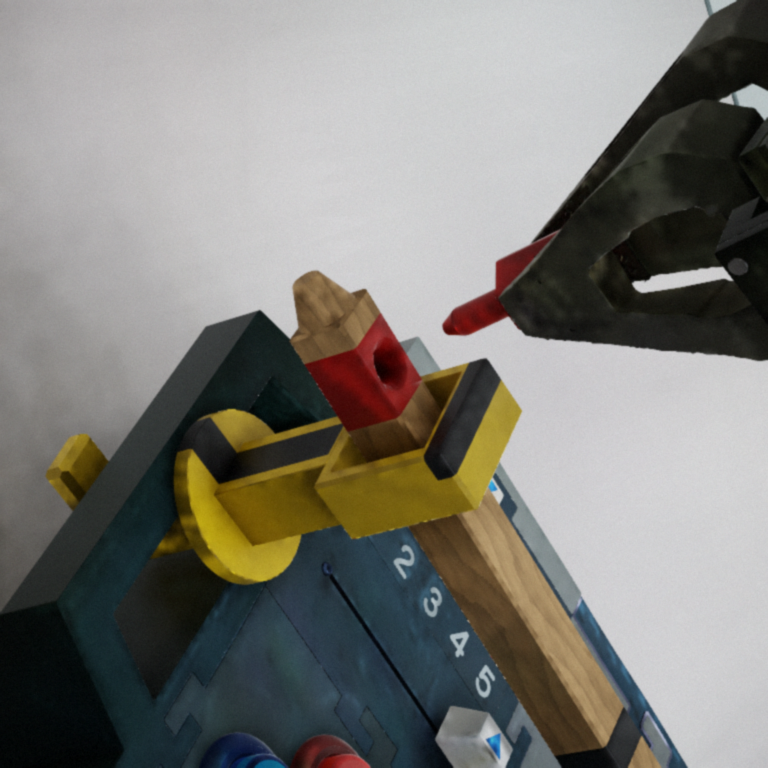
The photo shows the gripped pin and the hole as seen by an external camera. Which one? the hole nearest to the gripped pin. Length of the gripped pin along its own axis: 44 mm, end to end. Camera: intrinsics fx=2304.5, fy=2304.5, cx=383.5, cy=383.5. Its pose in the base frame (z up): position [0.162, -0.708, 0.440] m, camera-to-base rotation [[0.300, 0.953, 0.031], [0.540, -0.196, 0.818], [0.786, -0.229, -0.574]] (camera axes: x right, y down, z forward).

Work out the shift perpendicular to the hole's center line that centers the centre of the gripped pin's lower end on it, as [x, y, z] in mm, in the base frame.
[3.9, -4.8, 0.0]

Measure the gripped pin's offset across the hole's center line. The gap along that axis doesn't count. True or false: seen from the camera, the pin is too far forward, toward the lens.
False

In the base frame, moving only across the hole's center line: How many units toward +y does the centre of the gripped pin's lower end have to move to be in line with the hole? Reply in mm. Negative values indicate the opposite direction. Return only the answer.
-4.8

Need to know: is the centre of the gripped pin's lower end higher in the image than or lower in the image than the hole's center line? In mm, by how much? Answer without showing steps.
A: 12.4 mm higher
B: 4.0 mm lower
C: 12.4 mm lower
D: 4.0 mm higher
D

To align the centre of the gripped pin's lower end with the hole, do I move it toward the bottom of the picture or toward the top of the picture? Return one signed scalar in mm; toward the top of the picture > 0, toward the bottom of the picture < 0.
-4.0

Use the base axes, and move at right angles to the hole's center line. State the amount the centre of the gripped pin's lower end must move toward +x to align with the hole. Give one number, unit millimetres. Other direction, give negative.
3.9

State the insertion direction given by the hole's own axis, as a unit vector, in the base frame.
[0.00, 0.00, -1.00]

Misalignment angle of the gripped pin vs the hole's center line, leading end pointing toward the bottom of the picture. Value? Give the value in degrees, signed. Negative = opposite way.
6.7

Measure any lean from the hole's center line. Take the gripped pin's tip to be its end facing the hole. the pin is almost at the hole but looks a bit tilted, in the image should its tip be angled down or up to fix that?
its tip should be angled up.

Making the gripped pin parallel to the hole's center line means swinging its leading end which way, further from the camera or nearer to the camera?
Nearer

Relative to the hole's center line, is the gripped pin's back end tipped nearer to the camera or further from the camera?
Nearer

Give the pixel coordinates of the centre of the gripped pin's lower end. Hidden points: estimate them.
(446, 328)

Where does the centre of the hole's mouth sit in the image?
(390, 363)

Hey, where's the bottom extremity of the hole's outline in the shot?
(397, 387)

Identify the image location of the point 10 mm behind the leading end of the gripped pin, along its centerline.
(478, 313)

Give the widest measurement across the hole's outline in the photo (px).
49

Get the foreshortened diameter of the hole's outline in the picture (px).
28

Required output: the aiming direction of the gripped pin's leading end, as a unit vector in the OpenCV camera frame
[-0.71, 0.33, 0.62]

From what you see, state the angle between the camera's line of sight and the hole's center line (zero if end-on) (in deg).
55.3

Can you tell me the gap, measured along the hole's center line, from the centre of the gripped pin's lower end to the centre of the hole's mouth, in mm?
14.5

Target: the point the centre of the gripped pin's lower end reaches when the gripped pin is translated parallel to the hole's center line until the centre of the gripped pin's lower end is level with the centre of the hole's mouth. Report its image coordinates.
(396, 343)

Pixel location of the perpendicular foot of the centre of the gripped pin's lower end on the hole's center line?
(440, 349)
